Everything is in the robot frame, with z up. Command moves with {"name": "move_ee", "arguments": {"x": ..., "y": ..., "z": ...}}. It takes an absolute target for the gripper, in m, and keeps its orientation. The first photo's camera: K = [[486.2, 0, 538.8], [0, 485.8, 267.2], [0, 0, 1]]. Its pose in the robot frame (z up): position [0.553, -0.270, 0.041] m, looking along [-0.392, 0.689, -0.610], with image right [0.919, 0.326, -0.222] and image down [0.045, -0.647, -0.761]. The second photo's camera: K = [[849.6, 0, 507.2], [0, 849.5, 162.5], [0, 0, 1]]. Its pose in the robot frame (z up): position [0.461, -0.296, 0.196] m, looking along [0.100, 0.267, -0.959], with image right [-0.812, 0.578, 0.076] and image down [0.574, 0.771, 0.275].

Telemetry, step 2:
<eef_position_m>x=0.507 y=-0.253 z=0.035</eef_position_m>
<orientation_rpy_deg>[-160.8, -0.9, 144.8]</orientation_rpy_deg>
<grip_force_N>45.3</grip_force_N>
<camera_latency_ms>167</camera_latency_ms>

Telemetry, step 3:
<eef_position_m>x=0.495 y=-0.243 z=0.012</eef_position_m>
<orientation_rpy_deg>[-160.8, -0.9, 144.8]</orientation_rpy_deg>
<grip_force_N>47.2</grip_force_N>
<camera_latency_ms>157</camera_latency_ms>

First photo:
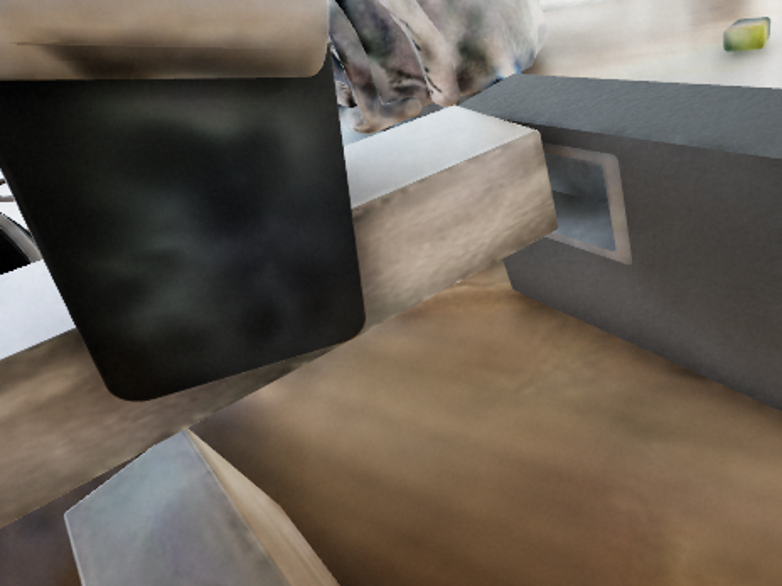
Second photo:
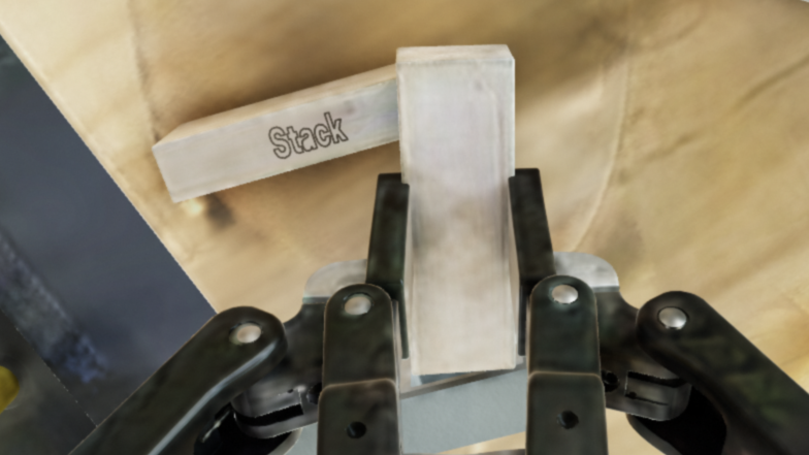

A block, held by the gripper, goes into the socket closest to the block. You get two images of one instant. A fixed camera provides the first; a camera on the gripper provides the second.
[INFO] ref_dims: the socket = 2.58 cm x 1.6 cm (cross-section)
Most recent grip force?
47.2 N
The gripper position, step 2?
x=0.507 y=-0.253 z=0.035
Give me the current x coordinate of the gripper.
0.495 m
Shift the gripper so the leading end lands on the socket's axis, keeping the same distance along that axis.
{"name": "move_ee", "arguments": {"x": 0.496, "y": -0.244, "z": 0.004}}
